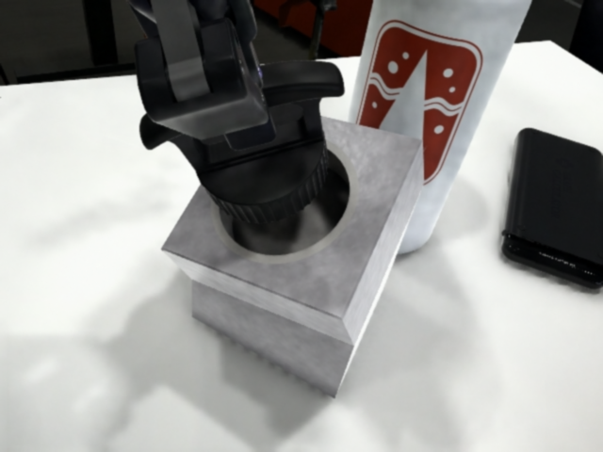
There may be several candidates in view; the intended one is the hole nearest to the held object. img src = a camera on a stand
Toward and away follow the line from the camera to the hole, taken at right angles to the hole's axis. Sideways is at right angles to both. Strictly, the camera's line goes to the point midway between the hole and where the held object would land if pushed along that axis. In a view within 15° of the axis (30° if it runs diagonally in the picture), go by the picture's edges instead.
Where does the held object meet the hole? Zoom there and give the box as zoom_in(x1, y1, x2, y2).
zoom_in(150, 30, 440, 320)
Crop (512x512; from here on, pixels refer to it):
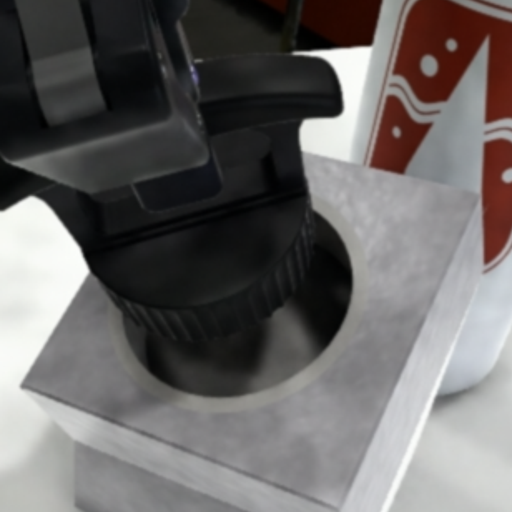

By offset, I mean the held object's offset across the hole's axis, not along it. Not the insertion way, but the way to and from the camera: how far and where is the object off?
17.5 mm too far from the camera

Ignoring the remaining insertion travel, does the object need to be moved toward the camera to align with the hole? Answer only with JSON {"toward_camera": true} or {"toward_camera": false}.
{"toward_camera": true}

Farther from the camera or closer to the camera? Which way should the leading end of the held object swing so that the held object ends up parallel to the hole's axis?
Closer

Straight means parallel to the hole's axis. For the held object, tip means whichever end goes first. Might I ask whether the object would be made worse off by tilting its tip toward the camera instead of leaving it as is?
No

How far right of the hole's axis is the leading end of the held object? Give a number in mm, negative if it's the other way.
-1.8

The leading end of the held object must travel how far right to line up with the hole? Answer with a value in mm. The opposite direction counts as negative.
1.8

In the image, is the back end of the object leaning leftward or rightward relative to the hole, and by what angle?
Rightward, 1.6°

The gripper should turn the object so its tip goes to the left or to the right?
So the tip goes to the right.
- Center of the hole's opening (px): (234, 289)
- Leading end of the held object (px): (206, 243)
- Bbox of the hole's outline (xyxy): [122, 193, 352, 397]
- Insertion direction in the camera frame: [0.21, 0.47, 0.86]
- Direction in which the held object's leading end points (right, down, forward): [0.16, 0.42, 0.89]
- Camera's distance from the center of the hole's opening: 28.4 cm
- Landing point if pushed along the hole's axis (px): (210, 250)
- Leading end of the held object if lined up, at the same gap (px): (231, 282)
